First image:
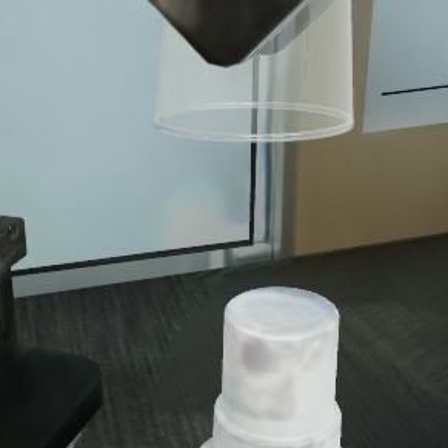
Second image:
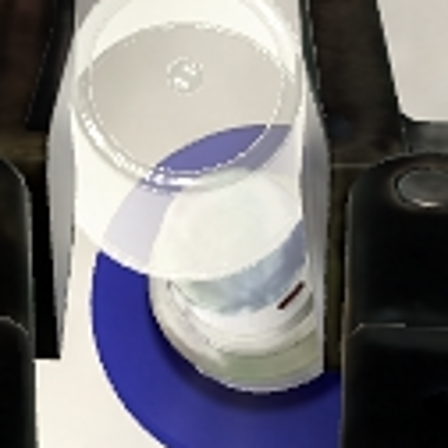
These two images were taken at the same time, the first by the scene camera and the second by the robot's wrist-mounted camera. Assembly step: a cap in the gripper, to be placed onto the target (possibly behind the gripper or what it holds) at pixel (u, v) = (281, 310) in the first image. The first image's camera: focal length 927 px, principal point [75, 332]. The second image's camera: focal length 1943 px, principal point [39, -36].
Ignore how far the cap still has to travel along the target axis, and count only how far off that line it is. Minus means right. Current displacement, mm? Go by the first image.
5.3 mm
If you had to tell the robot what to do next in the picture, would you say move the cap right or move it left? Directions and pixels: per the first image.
I'd say move it right.
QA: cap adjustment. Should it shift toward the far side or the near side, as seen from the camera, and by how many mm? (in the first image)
Far side, 1.5 mm
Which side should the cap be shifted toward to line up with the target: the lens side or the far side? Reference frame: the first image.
the far side
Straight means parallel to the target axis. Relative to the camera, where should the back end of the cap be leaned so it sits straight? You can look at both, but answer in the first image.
Toward the camera
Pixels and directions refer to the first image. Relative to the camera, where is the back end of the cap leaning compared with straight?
Away from the camera
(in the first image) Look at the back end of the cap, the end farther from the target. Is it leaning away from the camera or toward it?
Away
